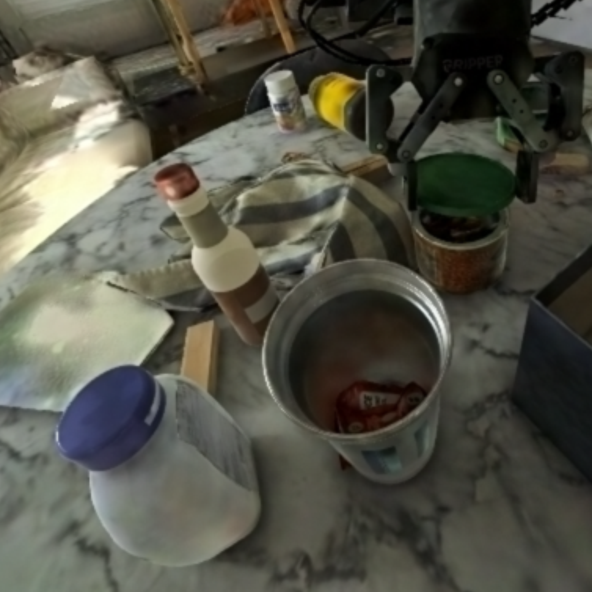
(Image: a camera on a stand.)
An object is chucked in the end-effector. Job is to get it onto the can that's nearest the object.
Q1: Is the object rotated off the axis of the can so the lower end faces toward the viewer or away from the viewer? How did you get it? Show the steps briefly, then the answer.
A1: If it were straight, the object would be seen about 52° from end-on
It's seen about 59° from end-on
Its upper end leans 59 - 52 = 7° away from the viewer, so its lower end points toward the viewer
So: toward
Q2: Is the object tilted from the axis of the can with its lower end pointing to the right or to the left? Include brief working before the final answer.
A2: Lower end at x=457, y=184
10 mm back along its center line: x=458, y=174
If it were straight, that would be at x=457, y=175
The difference has a component of 1.1 px to the right
At about 1.26 px/mm, that's 1.1 / 1.26 = 0.9 mm
Its upper end leans asin(0.9 / 10) = 5° that way, so its lower end points to the left
So: left
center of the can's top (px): x=458, y=211
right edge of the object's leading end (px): x=515, y=187
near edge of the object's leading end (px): x=458, y=217
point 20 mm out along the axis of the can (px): x=458, y=194
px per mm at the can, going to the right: 1.2
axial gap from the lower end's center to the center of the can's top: 29.5 mm
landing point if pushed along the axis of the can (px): x=458, y=210
